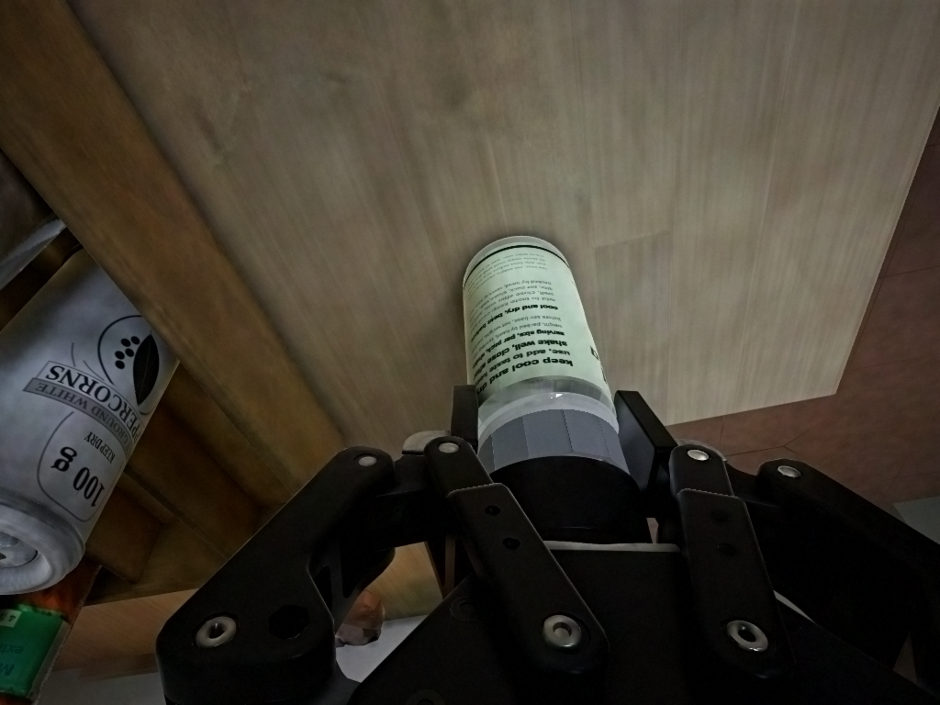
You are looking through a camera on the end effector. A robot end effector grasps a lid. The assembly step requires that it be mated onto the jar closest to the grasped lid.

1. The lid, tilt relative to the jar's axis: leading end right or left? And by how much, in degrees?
Right, 4 deg

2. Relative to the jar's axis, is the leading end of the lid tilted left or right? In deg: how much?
Right, 4 deg

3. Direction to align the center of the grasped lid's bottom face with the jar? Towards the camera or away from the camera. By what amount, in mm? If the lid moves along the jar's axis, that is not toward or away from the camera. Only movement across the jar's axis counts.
Away, 0.4 mm
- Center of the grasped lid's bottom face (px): (552, 505)
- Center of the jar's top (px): (556, 496)
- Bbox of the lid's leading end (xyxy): [466, 455, 640, 544]
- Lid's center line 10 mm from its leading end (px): (556, 538)
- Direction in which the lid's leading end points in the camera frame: [0.01, -0.70, 0.72]
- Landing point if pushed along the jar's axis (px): (550, 496)
